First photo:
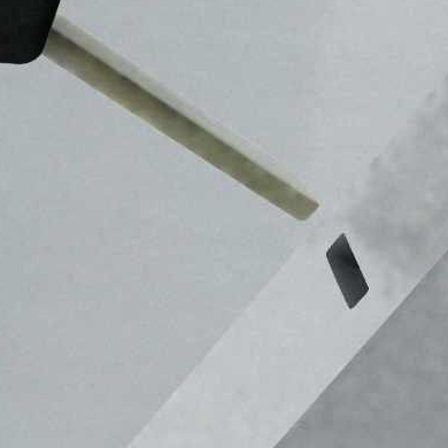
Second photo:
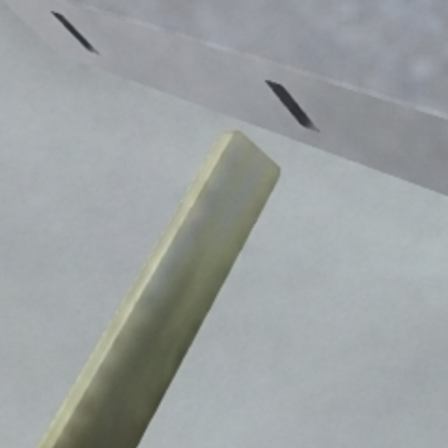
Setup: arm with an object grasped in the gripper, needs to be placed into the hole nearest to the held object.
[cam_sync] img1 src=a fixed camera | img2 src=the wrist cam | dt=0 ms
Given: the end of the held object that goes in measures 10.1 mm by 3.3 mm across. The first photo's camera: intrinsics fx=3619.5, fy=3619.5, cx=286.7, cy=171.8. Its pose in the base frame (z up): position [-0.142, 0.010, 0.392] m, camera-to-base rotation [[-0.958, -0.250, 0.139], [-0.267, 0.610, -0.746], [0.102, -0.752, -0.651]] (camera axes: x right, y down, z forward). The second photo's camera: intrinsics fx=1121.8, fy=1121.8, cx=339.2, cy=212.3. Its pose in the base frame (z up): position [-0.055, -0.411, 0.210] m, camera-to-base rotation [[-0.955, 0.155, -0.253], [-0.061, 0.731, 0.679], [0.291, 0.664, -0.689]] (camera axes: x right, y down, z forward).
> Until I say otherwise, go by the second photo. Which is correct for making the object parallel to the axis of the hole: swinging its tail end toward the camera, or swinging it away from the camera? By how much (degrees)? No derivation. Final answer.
Away, 8°

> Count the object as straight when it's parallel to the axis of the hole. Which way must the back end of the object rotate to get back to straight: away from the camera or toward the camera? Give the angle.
Away from the camera, 8°

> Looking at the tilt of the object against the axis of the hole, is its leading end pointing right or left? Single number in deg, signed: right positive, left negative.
-7

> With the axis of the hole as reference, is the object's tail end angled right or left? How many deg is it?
Right, 7°

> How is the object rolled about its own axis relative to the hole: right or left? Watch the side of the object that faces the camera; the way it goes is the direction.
Left

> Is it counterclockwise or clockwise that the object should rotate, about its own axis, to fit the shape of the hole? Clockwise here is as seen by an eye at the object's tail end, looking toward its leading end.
Clockwise

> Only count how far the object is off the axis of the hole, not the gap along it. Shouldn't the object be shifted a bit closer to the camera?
No
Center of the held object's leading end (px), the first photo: (297, 196)
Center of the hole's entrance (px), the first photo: (346, 271)
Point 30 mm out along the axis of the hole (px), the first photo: (157, 199)
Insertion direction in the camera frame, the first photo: [0.75, 0.30, 0.58]
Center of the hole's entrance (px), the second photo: (292, 106)
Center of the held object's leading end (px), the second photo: (253, 149)
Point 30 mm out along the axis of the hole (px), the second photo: (161, 284)
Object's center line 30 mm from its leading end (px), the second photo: (139, 354)
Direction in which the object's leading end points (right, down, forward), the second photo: [0.43, -0.83, 0.36]
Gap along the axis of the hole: 9.8 mm
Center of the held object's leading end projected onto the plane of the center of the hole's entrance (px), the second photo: (296, 91)
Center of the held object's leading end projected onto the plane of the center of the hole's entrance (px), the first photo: (356, 220)
